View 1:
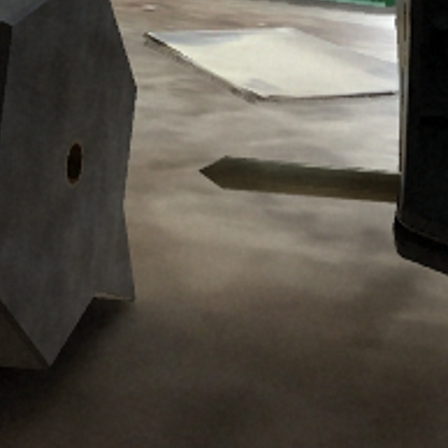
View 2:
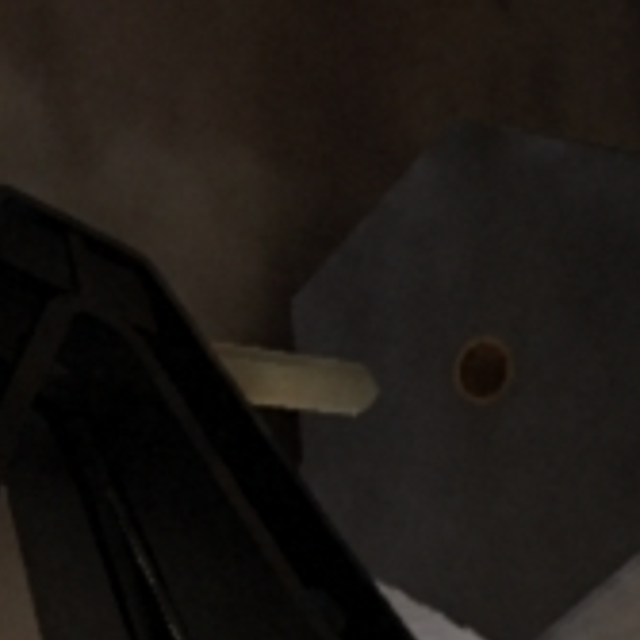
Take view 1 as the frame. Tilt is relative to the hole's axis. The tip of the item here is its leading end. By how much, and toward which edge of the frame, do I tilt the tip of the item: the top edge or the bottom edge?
2° toward the top edge

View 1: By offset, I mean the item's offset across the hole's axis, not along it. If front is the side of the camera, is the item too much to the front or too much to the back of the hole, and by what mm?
Too much to the back, 4 mm.

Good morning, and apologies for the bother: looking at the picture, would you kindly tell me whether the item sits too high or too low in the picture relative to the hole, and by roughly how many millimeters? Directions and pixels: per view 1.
Too high, by 1 mm

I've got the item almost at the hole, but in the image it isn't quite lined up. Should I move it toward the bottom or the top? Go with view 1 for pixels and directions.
bottom

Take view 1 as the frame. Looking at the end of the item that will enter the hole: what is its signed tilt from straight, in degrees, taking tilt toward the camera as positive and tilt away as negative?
5°

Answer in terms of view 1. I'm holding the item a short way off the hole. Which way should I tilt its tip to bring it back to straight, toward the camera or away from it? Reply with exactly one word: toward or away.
away

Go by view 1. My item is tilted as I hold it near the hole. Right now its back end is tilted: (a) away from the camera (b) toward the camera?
a
